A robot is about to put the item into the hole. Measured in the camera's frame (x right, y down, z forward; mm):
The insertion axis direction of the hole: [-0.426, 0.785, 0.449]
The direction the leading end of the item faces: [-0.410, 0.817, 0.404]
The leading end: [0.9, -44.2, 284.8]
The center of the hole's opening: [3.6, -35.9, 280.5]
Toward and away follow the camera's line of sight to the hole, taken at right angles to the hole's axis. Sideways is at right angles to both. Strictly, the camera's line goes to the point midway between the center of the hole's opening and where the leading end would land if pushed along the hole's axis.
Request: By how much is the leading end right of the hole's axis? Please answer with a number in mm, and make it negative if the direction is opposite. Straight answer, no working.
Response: -5.8
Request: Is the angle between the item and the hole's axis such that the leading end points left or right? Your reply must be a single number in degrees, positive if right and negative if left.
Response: 1.5
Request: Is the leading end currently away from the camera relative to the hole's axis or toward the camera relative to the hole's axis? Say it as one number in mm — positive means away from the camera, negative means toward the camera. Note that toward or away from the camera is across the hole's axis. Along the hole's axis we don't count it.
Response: 6.9
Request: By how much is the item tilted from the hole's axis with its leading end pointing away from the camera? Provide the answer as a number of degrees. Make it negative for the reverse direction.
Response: -2.9
